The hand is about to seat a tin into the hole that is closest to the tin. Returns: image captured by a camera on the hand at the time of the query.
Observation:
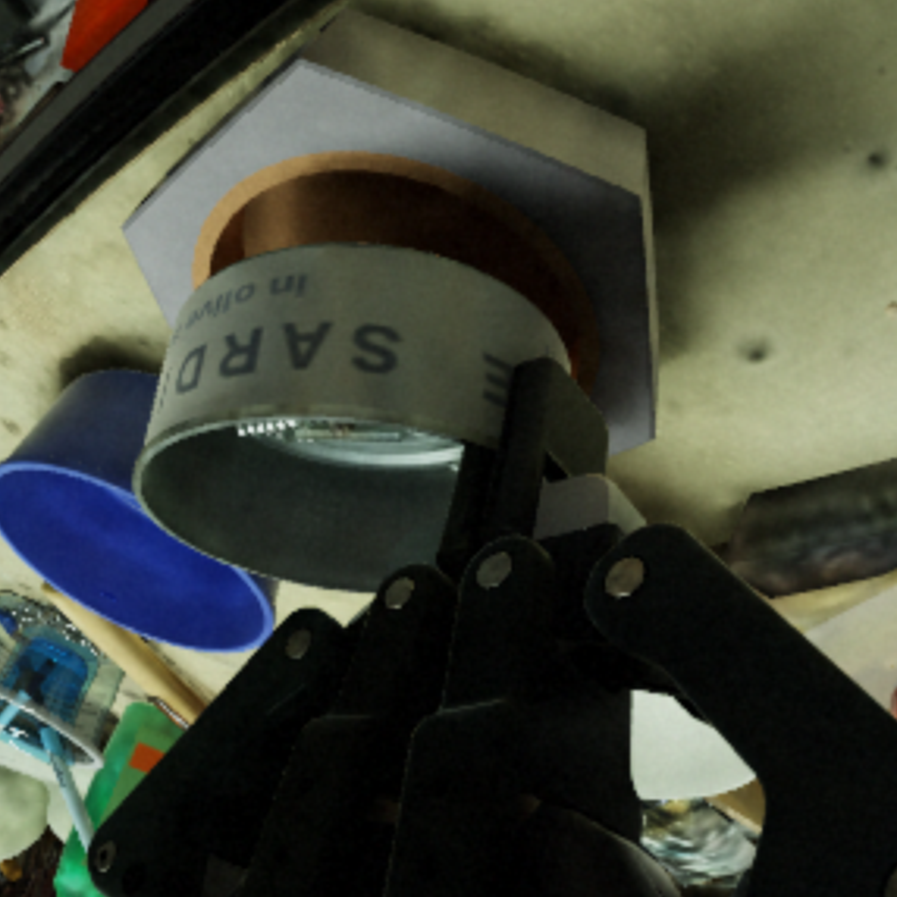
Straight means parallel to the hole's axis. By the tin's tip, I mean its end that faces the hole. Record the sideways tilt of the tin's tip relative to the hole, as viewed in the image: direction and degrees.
Left, 13°
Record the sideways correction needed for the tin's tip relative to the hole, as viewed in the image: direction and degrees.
Right, 13°
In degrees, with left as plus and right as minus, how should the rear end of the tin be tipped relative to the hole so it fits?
+13°
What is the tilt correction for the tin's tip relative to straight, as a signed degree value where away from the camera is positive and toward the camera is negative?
+8°
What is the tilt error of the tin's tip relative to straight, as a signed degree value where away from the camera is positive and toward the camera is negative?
-8°
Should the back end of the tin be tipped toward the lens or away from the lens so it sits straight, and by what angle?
Toward the lens, 8°
